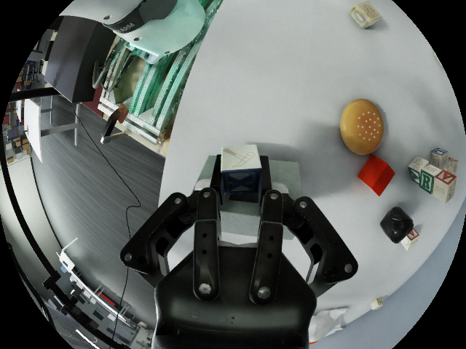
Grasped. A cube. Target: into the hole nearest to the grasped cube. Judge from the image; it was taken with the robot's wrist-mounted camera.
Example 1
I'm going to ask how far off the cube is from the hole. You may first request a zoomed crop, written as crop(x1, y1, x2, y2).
crop(170, 150, 270, 250)
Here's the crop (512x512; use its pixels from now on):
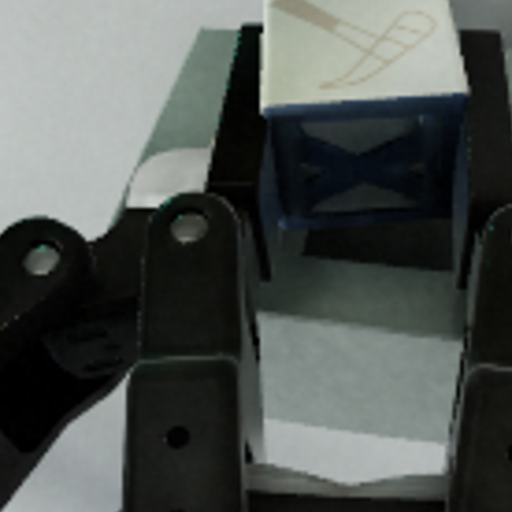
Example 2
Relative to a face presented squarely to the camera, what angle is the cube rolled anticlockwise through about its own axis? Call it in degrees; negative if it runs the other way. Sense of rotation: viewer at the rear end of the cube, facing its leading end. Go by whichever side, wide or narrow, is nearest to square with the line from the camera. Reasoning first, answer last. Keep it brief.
Across its leading end, its midline runs from (279, 164) to (446, 154)
Square to the camera, that would run from (279, 161) to (447, 157)
So it's rolled about 3° anticlockwise
Final answer: 3
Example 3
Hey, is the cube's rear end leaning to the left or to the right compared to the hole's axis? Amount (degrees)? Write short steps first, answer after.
Leading end at (363, 159)
20 mm back along its center line: (361, 76)
If it were straight, that would be at (359, 76)
The difference has a component of 1.4 px to the right
At about 6.25 px/mm, that's 1.4 / 6.25 = 0.2 mm
Its rear end leans asin(0.2 / 20) = 1° that way, so its leading end points to the left
Final answer: Right, 1 degree
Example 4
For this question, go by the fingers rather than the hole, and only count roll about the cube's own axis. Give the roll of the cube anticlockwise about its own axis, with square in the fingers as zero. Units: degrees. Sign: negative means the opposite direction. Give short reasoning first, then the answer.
Across its leading end, its midline runs from (279, 164) to (446, 154)
Square in the fingers, that would run from (280, 157) to (447, 161)
So it's rolled about 6° anticlockwise
Final answer: 6
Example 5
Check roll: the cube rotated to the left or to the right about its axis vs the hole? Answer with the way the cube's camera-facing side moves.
Right
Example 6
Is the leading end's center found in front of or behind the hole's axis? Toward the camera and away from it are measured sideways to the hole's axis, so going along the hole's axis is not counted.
Behind
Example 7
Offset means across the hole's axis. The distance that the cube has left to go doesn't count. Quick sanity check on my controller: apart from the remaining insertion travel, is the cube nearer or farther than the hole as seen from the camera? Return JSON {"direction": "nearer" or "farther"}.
{"direction": "farther"}
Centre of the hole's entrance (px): (386, 188)
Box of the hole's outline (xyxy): [277, 115, 482, 275]
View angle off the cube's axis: 42 degrees
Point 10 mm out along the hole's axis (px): (385, 150)
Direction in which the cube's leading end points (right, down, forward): [0.05, 0.69, 0.72]
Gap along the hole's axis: 1.9 mm
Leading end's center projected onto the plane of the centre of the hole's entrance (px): (363, 166)
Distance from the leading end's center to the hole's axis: 6.6 mm
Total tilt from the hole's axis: 1 degree
